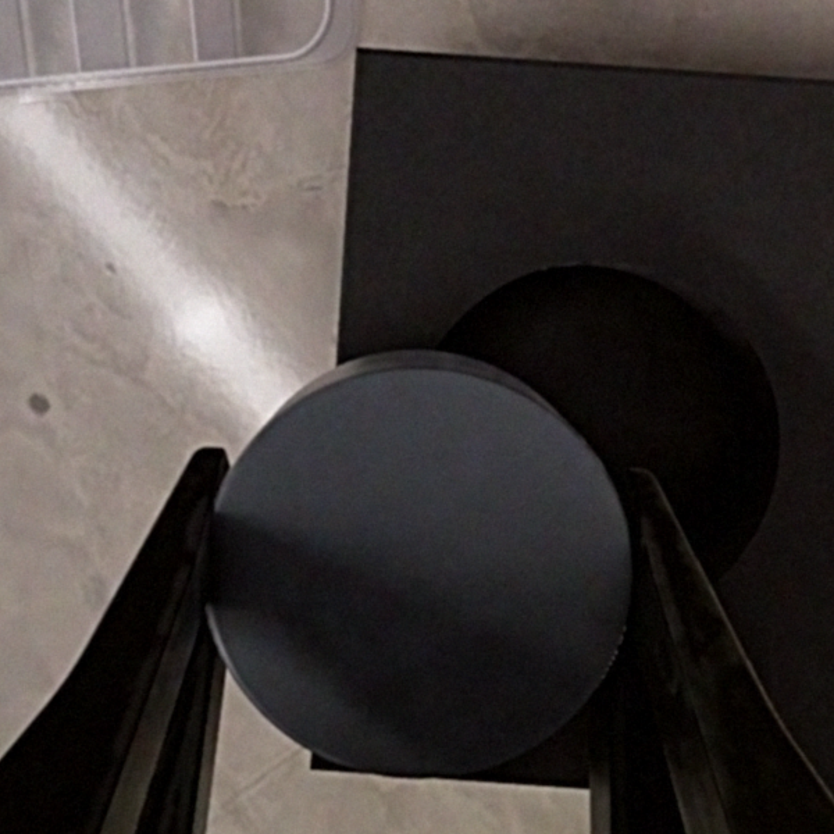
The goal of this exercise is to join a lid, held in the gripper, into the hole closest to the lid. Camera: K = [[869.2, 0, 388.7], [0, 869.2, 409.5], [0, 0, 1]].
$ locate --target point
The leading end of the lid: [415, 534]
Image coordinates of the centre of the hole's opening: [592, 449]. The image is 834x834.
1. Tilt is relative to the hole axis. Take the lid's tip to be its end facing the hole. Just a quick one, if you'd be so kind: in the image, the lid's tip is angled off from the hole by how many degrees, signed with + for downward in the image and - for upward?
-3°

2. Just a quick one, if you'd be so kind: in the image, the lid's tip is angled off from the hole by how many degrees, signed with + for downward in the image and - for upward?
-3°

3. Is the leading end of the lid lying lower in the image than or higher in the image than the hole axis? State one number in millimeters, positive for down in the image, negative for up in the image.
9

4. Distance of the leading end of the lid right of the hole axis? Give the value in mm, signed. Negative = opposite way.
-26

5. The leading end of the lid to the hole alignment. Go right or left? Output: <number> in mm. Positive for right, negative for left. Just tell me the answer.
26

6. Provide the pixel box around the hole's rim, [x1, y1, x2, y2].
[406, 260, 779, 630]

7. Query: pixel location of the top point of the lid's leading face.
[415, 349]

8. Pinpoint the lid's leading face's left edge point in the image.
[230, 533]

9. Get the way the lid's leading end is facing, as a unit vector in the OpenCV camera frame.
[0.02, -0.16, 0.99]

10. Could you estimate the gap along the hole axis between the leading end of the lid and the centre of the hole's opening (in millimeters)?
14 mm

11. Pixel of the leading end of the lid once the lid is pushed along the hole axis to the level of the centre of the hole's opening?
[413, 511]

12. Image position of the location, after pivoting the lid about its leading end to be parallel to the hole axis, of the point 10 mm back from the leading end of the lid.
[417, 554]
